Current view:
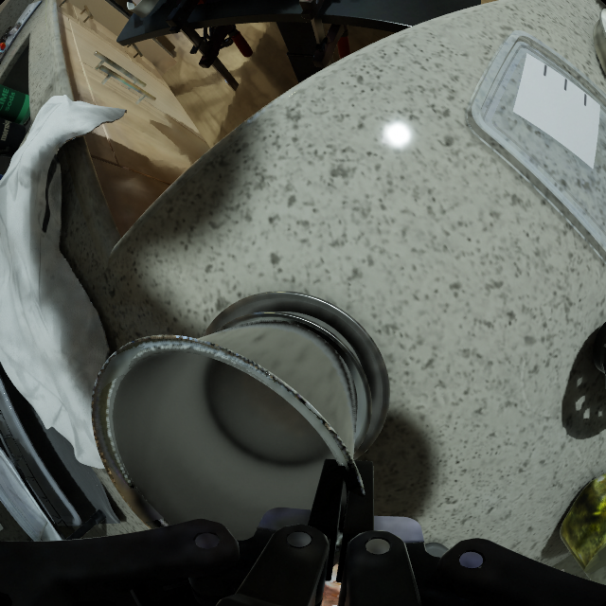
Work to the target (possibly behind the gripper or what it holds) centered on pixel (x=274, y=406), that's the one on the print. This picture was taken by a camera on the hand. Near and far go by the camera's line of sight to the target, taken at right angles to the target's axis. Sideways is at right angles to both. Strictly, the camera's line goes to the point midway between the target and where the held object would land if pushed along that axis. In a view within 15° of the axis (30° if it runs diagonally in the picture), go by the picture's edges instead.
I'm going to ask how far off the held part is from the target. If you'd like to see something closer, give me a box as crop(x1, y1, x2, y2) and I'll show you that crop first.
crop(160, 266, 500, 606)
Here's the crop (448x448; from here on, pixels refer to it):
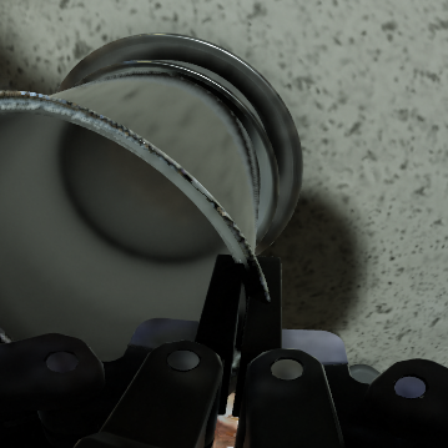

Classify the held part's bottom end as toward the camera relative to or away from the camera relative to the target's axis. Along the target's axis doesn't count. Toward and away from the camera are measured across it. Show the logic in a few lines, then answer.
Leading end at (152, 174), target at (150, 185)
Gap along the axis ≈ 6.3 mm
Pushed straight in, it lands at (156, 168)
Its miss has a component of 16.9 px toward the camera
Scale that way ≈ 1.94 px/mm
Offset = 16.9 / 1.94 = 8.7 mm
=> Toward

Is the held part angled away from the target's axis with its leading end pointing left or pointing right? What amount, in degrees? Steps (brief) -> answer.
Leading end at (152, 174)
50 mm back along its center line: (102, 236)
If it were straight, that would be at (105, 238)
The difference has a component of 3.7 px left
At about 3.27 px/mm, that's 3.7 / 3.27 = 1.1 mm
Its tail end leans asin(1.1 / 50) = 1° that way, so its leading end points right
=> Right, 1 degree
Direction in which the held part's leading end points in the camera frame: [0.23, -0.10, 0.97]
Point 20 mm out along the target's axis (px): (136, 206)
